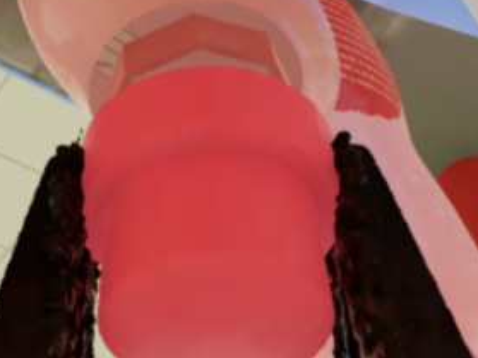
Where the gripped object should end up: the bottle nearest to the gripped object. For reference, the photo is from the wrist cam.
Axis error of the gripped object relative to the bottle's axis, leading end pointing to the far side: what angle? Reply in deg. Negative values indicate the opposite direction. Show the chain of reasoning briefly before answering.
Leading end at (207, 165)
20 mm back along its center line: (213, 281)
If it were straight, that would be at (226, 273)
The difference has a component of 6.2 px to the far side
At about 5.52 px/mm, that's 6.2 / 5.52 = 1.1 mm
Its rear end leans asin(1.1 / 20) = 3° that way, so its leading end points to the near side
Final answer: -3
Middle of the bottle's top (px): (202, 126)
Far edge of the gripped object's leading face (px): (222, 247)
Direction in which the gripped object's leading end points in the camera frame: [0.01, -0.61, 0.79]
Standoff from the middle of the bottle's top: 8.9 mm
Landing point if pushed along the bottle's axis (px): (199, 126)
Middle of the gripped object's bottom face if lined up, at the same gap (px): (209, 164)
